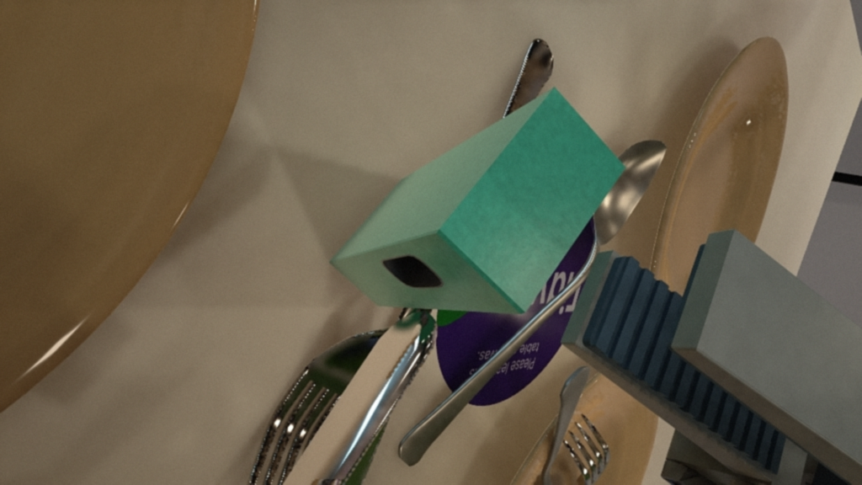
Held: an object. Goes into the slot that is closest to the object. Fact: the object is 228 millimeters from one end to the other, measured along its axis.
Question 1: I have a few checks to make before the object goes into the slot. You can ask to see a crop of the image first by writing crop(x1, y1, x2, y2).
crop(300, 190, 590, 480)
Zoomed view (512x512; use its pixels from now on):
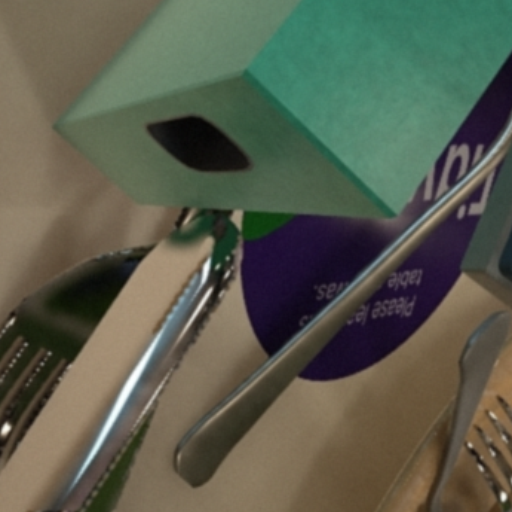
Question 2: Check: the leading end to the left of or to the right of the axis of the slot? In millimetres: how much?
Right, 7.8 mm
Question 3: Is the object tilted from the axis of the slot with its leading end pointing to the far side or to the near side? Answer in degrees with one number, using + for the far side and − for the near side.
+8
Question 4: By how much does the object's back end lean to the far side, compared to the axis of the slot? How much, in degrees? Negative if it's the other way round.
-8
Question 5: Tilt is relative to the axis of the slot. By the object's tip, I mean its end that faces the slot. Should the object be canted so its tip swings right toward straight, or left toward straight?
Right
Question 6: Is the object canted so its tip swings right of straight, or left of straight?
Left
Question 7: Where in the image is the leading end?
(217, 223)
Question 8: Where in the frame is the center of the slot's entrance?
(196, 146)
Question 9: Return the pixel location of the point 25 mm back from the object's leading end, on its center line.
(94, 408)
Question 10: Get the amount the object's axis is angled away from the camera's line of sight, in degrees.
70°
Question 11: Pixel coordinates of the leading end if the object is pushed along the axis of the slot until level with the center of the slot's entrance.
(247, 184)
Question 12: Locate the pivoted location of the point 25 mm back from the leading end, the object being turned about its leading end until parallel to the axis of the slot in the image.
(81, 400)
